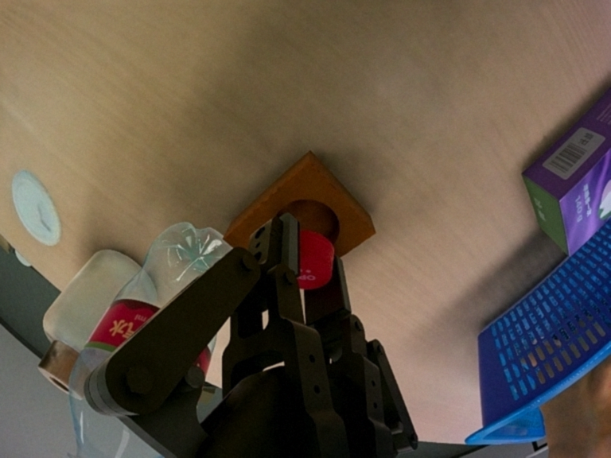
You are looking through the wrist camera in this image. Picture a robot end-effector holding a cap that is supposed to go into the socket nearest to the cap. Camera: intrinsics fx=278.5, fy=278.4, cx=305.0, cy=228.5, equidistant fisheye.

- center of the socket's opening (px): (306, 229)
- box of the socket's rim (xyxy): [273, 199, 339, 255]
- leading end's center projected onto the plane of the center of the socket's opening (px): (306, 237)
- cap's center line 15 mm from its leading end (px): (301, 274)

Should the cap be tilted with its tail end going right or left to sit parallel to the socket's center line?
right

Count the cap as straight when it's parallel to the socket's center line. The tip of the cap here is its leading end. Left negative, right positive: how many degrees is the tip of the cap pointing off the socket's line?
4°

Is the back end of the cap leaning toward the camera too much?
No

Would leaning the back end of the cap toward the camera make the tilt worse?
No
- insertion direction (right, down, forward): [0.04, -0.52, 0.85]
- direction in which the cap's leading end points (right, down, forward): [0.12, -0.72, 0.69]
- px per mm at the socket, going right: 1.9
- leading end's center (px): (305, 250)

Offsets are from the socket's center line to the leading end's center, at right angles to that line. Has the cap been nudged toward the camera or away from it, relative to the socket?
Away from it
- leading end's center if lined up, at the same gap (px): (305, 241)
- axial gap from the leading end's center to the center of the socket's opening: 11.3 mm
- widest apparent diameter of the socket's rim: 66 px
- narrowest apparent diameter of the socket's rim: 56 px
